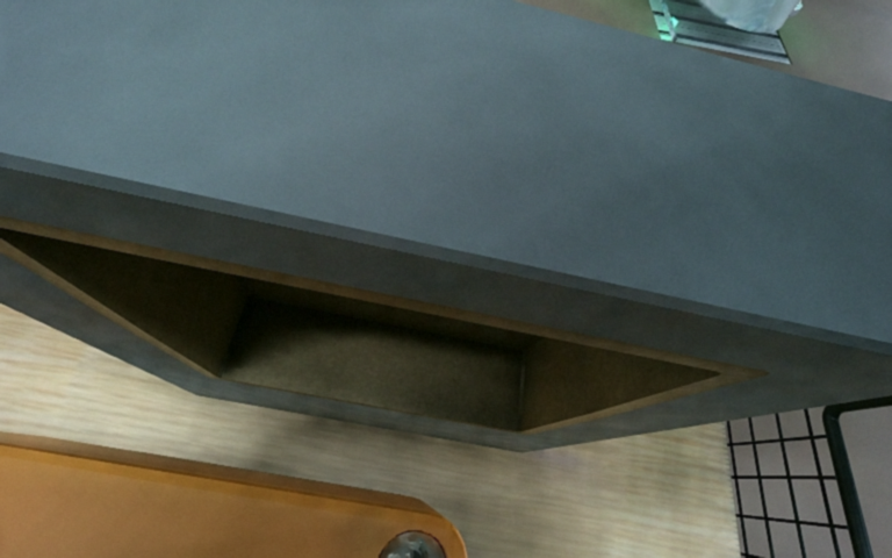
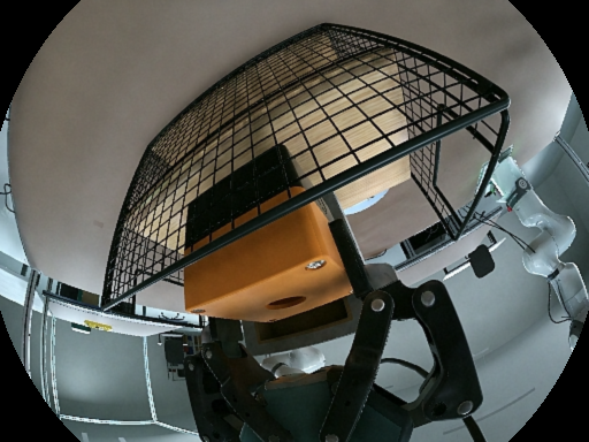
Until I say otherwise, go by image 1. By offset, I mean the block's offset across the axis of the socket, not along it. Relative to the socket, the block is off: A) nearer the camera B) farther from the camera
B

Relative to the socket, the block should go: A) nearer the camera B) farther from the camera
A

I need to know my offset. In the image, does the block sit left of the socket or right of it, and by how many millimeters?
Left of it, 18.6 mm

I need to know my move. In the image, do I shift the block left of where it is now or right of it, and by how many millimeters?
Right of it, 18.6 mm
